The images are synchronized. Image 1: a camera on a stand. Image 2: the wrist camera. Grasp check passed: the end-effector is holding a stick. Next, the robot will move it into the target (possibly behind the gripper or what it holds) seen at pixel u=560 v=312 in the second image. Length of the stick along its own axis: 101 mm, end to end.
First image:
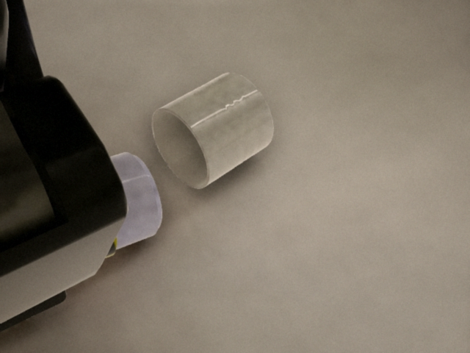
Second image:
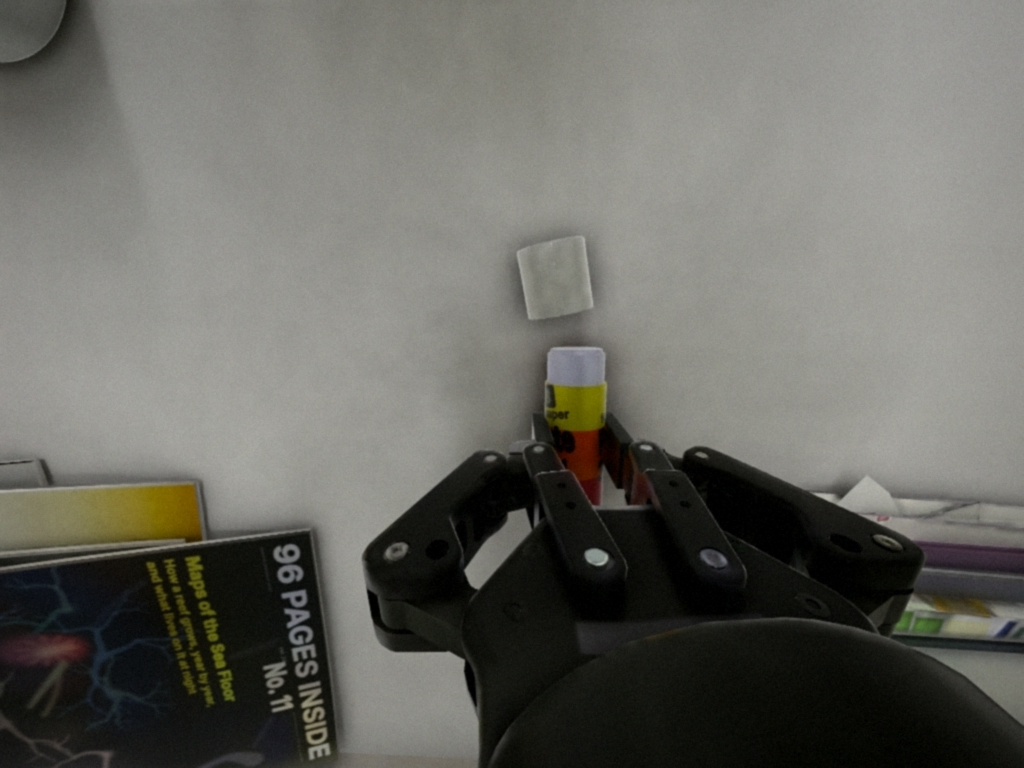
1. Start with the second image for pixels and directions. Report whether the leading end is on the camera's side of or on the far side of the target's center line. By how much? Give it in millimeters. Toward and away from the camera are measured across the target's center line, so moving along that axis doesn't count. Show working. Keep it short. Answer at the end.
The second image: leading end at [576, 348], target at [560, 312]
The first image: leading end at [144, 192], target at [179, 149]
Let g be the gap along the axis, d the offset away from the second image's camera, and s the offset to the right in the second image
s ≈ 4.6 mm
In the second image it looks 17.8 mm out along the axis: 1.0 g - 0.1 d = 17.8
In the first image it looks 5.7 mm across the axis (down is positive): 0.7 d + 0.72 s = 5.7
Solving: g = 18.1 mm, d = 3.4 mm
Answer: Far side, 3.4 mm

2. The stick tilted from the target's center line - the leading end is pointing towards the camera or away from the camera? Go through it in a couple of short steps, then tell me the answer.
Leading end at [576, 348]
50 mm back along its center line: [573, 448]
If it were straight, that would be at [590, 442]
The difference has a component of 6.1 px towards the camera
At about 0.96 px/mm, that's 6.1 / 0.96 = 6.4 mm
Its rear end leans asin(6.4 / 50) = 7° that way, so its leading end points away from the camera
Answer: Away
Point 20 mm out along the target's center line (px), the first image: [128, 179]
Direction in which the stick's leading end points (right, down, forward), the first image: [0.83, -0.30, 0.47]
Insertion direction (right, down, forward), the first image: [0.73, -0.48, 0.49]
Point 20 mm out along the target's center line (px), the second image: [567, 355]
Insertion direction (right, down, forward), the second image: [-0.20, -0.94, -0.28]
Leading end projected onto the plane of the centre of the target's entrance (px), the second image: [570, 309]
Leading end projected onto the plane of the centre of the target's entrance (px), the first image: [189, 164]
